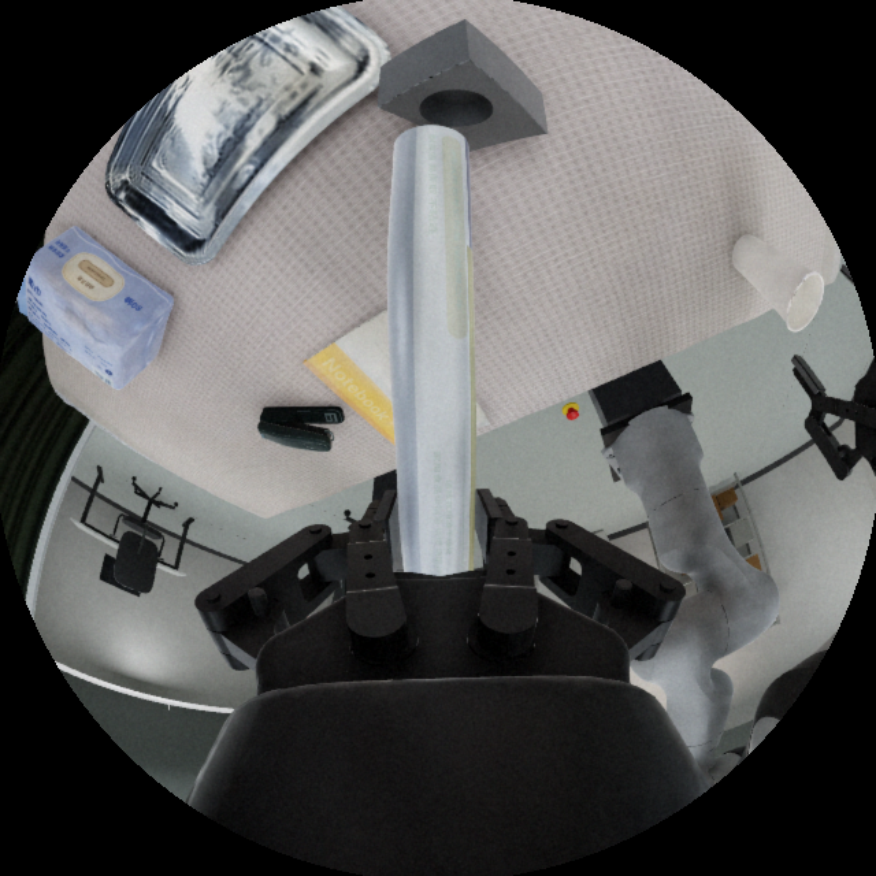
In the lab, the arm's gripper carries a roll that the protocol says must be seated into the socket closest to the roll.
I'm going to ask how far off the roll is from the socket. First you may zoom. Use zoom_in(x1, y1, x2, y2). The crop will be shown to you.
zoom_in(270, 60, 630, 420)
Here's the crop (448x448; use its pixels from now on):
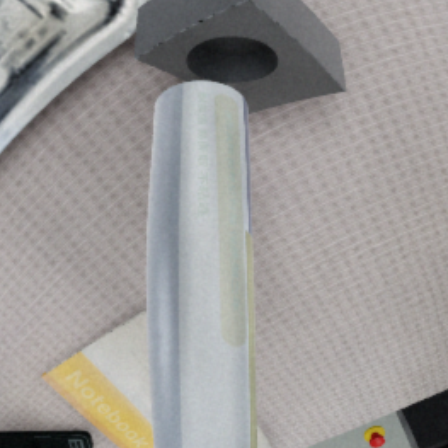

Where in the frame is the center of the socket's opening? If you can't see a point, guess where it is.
[232, 61]

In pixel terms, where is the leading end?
[200, 107]

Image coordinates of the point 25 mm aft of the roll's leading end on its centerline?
[201, 148]

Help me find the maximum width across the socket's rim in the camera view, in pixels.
92

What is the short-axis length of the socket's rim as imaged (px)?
46

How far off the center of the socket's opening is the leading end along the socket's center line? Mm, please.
28 mm

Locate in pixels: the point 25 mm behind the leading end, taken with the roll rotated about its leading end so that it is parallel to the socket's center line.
[201, 154]

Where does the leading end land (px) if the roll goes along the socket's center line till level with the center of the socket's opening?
[200, 61]

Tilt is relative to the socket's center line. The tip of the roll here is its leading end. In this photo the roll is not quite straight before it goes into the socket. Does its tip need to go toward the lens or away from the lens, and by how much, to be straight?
Toward the lens, 12°

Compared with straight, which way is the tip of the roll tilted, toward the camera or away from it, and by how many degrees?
Away from the camera, 12°

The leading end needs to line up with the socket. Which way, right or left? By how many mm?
14 mm right

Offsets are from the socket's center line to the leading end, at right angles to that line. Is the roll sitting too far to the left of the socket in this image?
Yes
